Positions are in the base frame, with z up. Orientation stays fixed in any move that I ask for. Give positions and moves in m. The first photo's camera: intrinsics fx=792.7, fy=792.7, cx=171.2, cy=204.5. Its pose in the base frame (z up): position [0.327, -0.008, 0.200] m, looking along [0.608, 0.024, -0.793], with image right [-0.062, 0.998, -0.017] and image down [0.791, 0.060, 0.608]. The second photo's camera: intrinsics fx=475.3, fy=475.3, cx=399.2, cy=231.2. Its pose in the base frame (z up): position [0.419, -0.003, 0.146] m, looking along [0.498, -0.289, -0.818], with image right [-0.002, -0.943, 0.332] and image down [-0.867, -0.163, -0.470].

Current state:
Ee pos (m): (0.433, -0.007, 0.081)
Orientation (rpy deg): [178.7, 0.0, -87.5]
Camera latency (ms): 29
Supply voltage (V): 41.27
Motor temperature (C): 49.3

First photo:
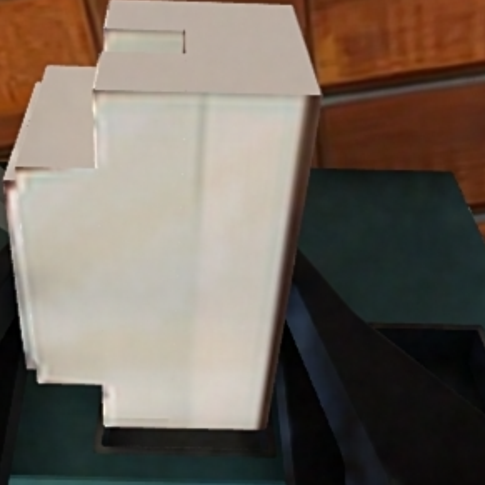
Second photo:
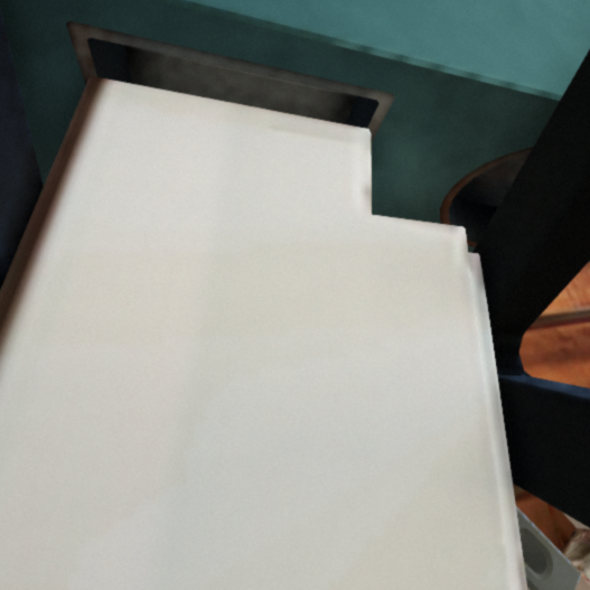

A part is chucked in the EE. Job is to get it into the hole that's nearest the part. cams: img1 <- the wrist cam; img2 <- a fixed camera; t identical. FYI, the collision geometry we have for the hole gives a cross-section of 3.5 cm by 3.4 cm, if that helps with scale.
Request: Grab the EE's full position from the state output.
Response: (0.433, -0.007, 0.081)
